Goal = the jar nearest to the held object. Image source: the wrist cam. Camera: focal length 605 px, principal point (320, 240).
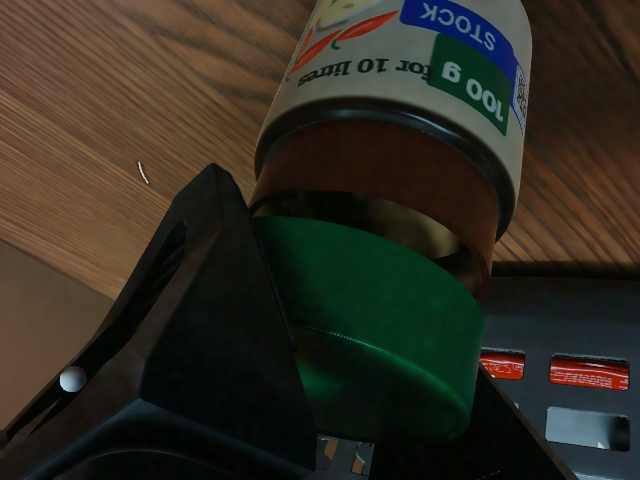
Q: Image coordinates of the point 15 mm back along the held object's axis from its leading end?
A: (313, 366)
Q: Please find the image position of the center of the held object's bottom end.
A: (330, 304)
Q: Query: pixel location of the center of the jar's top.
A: (360, 265)
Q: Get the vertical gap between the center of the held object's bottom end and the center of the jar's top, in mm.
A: 11.9
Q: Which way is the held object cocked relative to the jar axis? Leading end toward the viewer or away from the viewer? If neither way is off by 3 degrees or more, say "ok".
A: ok
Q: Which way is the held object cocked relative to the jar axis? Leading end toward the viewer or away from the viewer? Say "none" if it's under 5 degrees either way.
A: none
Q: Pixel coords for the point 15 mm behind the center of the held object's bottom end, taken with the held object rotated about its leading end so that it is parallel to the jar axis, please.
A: (313, 366)
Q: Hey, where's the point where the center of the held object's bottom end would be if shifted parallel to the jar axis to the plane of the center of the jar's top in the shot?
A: (343, 260)
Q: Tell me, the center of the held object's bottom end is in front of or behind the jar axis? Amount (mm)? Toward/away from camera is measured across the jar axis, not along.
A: 0.1 mm in front
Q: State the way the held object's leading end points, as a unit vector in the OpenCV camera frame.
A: [0.25, -0.82, 0.51]
